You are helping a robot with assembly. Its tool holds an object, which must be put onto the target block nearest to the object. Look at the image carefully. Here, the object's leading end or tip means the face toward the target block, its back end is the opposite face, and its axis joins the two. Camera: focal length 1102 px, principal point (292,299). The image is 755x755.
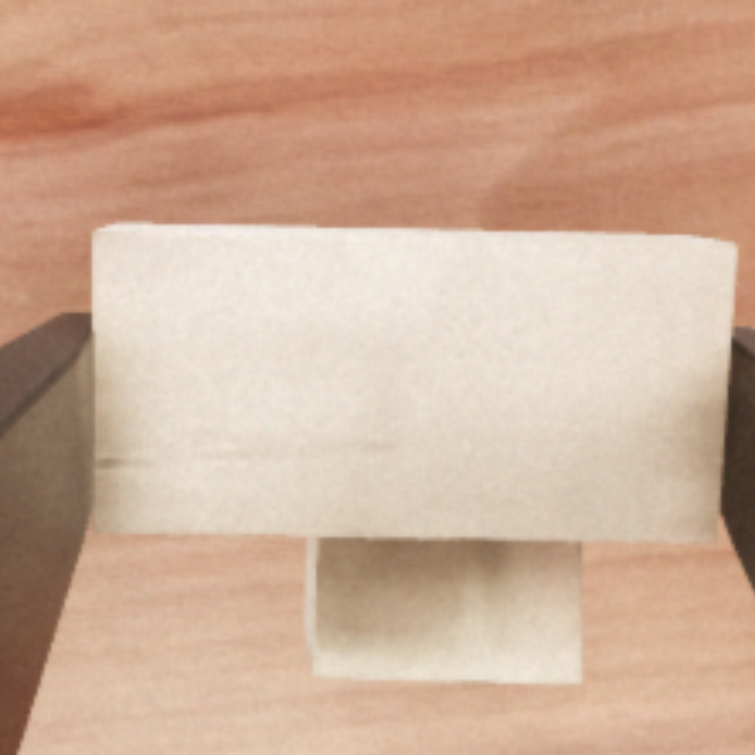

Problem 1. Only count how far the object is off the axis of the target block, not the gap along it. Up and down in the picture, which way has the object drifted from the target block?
Up
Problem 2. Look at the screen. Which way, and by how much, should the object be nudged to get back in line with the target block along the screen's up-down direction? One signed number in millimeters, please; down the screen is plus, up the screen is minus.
+19.7 mm
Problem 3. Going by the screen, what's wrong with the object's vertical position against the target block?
It's high
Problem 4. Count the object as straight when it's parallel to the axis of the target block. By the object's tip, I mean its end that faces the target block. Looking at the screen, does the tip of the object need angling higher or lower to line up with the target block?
Lower
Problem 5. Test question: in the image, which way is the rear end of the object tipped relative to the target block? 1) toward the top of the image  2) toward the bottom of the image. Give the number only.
2
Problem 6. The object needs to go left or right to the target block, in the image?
Right
